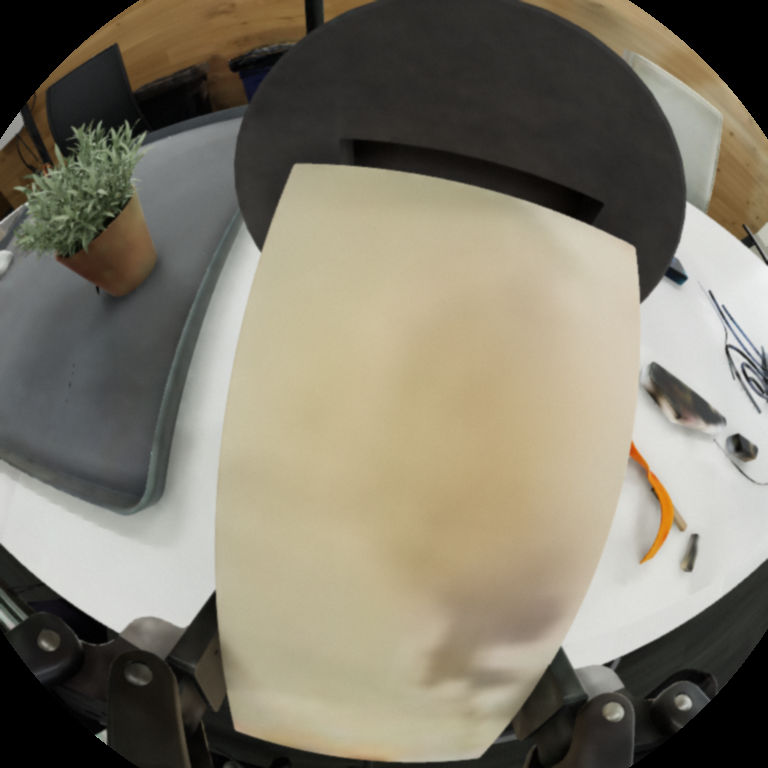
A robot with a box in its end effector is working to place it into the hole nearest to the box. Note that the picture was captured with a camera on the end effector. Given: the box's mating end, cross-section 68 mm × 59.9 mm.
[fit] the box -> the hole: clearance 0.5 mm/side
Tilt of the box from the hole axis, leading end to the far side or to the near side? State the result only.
near side
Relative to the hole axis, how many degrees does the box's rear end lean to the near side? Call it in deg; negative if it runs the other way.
-19
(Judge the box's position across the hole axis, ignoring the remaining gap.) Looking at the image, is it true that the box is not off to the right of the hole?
Yes
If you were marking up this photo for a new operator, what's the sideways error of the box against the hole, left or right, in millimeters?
Left, 1 mm
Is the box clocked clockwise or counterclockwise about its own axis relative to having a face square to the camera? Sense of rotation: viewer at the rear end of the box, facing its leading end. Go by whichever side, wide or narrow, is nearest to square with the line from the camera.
clockwise
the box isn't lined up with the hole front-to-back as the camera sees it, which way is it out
forward, toward the camera
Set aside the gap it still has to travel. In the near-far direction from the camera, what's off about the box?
It's too near the camera.
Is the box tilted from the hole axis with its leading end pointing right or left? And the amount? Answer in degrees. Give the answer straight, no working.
1° right
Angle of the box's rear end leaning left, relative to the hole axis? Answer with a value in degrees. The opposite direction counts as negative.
1
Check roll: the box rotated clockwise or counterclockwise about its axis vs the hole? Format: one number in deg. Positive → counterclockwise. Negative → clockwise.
-1
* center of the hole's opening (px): (455, 245)
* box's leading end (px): (451, 256)
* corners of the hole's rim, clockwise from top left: (338, 138), (605, 203), (522, 323), (349, 286)
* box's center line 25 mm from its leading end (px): (438, 350)
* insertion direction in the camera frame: [0.20, -0.91, 0.37]
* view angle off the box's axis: 63°
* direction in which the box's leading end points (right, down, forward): [0.18, -0.98, 0.04]
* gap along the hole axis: 14 mm
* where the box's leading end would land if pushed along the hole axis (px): (454, 224)
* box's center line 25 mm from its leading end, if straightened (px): (442, 337)
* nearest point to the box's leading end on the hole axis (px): (452, 277)
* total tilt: 19°
